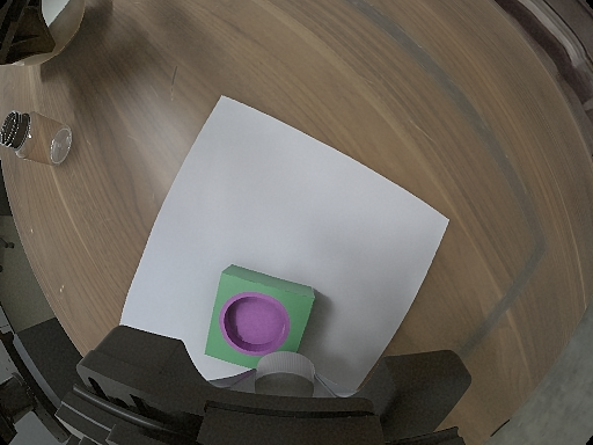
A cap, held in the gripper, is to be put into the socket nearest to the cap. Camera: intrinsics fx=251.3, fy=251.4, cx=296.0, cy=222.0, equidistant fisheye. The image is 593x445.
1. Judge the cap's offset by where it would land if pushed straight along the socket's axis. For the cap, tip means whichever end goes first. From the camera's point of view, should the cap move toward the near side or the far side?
Toward the near side.
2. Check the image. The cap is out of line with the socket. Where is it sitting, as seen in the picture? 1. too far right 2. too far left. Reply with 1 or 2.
1
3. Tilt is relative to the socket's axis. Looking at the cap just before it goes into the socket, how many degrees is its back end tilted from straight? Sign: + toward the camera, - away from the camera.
-15°
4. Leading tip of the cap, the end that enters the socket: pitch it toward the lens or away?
Away
